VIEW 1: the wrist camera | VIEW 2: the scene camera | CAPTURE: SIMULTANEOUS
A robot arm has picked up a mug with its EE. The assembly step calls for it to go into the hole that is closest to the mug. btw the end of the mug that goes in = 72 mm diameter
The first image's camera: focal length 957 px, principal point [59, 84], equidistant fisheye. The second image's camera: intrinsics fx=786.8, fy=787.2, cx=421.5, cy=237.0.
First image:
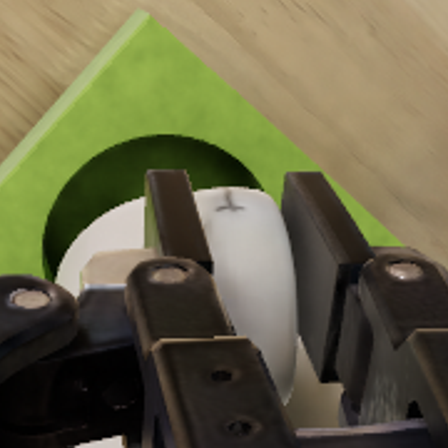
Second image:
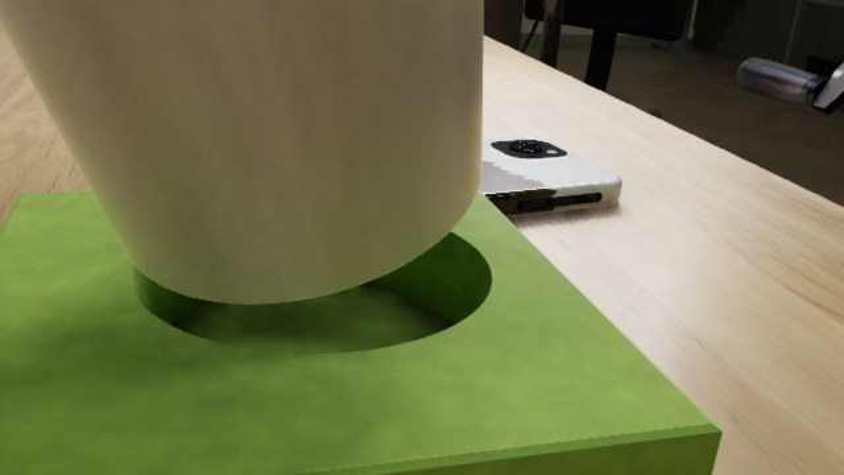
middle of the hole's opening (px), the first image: [161, 252]
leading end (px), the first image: [173, 290]
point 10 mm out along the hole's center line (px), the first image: [164, 261]
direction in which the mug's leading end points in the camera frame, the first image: [0.01, -0.42, 0.91]
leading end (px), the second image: [304, 189]
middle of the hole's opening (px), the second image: [316, 263]
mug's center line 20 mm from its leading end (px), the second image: [281, 95]
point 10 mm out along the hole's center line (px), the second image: [317, 218]
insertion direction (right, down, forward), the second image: [-0.06, 0.92, 0.38]
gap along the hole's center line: 18.2 mm
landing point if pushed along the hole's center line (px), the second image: [303, 275]
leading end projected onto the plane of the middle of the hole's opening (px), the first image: [166, 270]
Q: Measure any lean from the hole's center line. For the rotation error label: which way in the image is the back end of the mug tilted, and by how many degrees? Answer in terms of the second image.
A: Left, 12°
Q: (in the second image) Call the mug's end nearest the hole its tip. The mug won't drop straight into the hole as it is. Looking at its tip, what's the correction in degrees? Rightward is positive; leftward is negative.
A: -12°
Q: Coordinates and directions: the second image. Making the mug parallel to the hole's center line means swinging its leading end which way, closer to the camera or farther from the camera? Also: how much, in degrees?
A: 13° closer
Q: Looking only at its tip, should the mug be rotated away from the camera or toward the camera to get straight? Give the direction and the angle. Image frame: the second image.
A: Toward the camera, 13°
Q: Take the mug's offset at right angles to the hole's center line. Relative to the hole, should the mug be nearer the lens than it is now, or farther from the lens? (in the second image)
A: Farther
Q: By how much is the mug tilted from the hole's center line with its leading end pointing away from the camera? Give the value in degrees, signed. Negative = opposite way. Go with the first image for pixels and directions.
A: -17
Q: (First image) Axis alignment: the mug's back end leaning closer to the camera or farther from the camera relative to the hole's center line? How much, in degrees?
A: 17° farther
